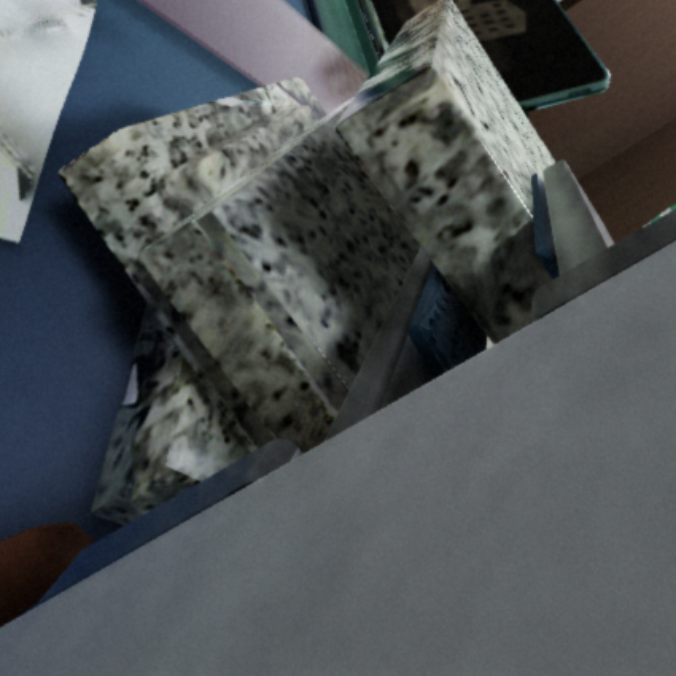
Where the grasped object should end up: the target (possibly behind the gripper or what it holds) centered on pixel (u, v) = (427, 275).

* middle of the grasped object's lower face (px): (485, 207)
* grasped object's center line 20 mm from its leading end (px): (541, 173)
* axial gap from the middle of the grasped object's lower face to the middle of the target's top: 28.7 mm
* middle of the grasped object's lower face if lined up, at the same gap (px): (503, 228)
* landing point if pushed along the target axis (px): (408, 255)

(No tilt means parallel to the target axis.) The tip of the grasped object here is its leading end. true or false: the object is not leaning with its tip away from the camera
true

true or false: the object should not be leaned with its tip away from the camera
false

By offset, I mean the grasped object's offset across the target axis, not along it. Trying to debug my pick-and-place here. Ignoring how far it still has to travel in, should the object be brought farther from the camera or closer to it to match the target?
Farther

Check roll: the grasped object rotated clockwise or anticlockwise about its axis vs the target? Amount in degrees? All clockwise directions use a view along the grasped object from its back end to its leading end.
anticlockwise, 6 degrees

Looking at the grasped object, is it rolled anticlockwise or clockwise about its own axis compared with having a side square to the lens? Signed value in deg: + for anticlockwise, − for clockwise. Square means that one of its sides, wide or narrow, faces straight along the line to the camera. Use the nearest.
23

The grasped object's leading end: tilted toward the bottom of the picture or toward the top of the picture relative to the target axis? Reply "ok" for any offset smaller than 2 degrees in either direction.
ok

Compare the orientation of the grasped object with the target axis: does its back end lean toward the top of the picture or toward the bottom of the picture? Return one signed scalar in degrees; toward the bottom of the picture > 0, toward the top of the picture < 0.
1

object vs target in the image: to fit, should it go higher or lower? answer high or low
low

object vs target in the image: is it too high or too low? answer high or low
high
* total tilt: 4 degrees
